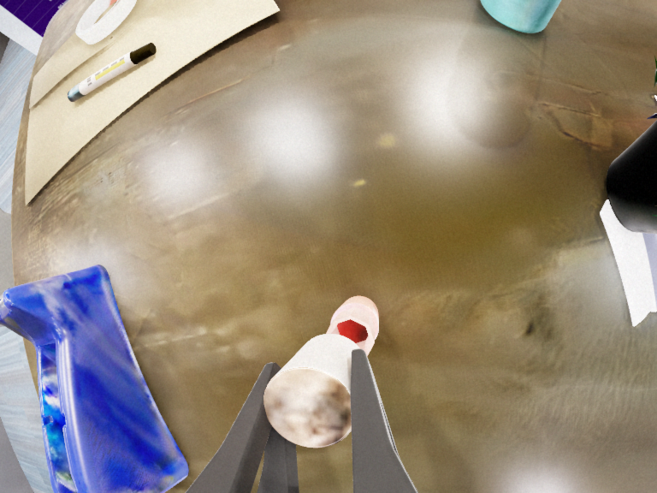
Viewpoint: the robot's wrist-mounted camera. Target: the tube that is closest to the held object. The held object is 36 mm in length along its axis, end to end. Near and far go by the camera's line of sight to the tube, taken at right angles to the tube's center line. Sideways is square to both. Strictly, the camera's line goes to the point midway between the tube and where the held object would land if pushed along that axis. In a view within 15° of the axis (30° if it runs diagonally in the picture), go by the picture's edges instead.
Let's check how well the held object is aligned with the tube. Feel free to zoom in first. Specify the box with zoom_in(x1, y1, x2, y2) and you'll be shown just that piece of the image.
zoom_in(260, 300, 400, 440)
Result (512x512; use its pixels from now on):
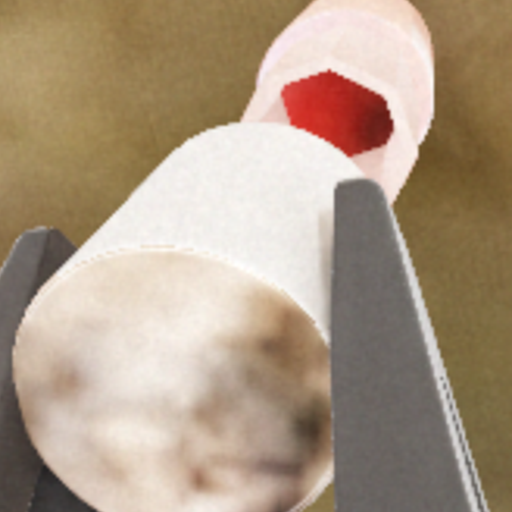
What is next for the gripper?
Swing the held object's rear end 4° toward the camera, pivoting on its leading end. Move the held object 2.0 mm right and 8.7 mm toward the camera. Then push it straight on.
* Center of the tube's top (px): (324, 147)
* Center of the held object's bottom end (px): (262, 241)
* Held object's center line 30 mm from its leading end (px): (192, 371)
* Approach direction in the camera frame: [0.15, 0.08, 0.99]
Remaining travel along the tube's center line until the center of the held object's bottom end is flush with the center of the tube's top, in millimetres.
Hard to tell from nearly end-on: roughly 3 to 17 mm. A side view would settle it.
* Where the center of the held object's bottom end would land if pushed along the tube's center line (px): (278, 208)
